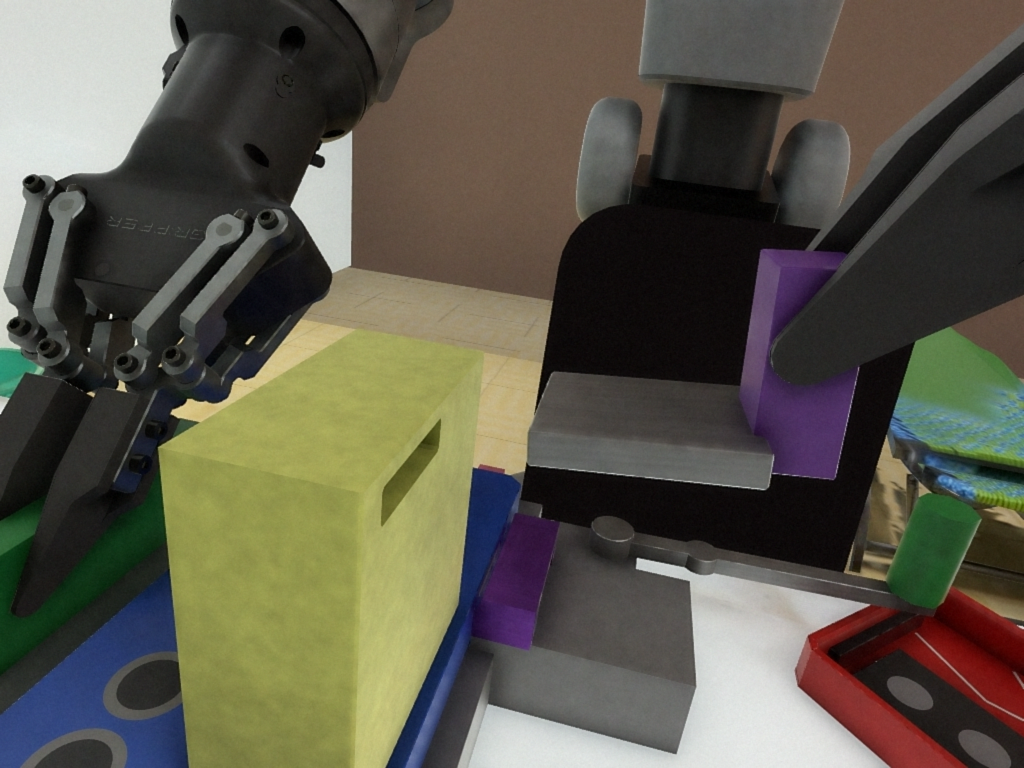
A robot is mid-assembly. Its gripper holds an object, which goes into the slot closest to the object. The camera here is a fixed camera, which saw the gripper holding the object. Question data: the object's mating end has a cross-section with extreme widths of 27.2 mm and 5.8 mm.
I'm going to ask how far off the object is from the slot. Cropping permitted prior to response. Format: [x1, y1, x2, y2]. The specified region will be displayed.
[280, 130, 910, 760]
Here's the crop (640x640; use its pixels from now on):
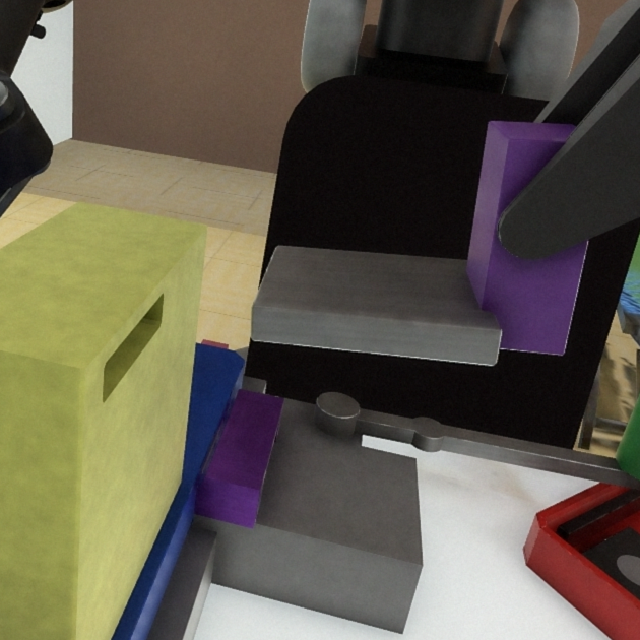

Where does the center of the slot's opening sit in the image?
(136, 342)

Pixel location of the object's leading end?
(264, 287)

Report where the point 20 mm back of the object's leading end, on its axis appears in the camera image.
(390, 299)

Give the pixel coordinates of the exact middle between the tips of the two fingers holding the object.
(489, 237)

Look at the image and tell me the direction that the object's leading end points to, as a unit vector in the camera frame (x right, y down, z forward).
[-0.98, -0.08, 0.17]

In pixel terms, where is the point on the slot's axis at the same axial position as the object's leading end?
(251, 367)

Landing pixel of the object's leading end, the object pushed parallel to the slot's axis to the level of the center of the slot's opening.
(145, 264)

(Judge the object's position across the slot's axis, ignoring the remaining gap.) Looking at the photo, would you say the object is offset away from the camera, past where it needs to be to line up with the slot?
No

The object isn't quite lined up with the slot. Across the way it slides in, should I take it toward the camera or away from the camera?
away

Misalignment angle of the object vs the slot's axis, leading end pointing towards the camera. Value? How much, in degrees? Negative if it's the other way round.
-1

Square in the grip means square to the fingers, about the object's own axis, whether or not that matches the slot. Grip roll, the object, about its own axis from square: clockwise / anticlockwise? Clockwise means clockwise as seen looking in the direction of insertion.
Anticlockwise

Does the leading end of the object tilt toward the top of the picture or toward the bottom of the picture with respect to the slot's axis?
Down

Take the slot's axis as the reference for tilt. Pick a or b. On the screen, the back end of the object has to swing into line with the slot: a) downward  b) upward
a
